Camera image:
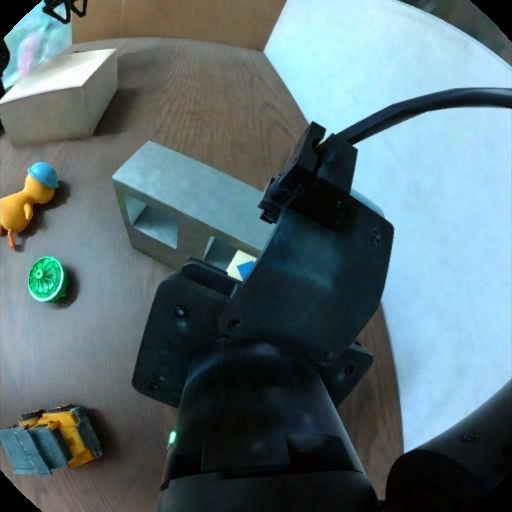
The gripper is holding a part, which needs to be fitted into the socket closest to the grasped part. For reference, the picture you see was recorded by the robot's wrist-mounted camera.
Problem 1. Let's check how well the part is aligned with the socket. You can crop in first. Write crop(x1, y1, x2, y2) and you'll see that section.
crop(200, 150, 400, 350)
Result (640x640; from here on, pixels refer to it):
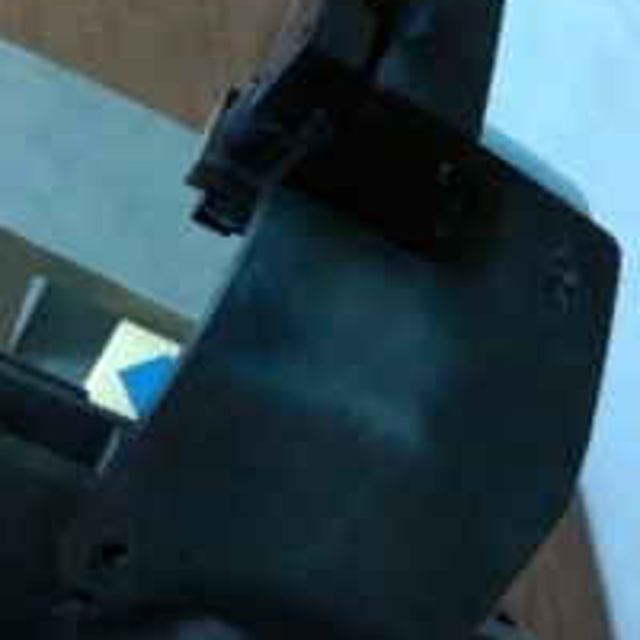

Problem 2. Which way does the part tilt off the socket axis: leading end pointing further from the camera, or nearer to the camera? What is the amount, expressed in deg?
nearer, 2°

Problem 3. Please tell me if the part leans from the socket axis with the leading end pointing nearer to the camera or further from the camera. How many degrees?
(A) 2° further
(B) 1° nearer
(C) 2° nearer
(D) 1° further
C

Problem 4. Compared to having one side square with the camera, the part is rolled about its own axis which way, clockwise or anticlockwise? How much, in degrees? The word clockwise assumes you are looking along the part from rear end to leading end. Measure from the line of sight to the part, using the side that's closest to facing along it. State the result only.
clockwise, 11°
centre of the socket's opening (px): (108, 364)
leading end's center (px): (189, 397)
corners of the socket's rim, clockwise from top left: (33, 273), (236, 371), (166, 433), (6, 357)
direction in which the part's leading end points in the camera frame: [0.32, -0.83, 0.46]
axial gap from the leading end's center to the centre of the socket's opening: 1.1 mm
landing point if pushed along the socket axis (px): (190, 394)
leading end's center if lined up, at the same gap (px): (106, 367)
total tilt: 2°
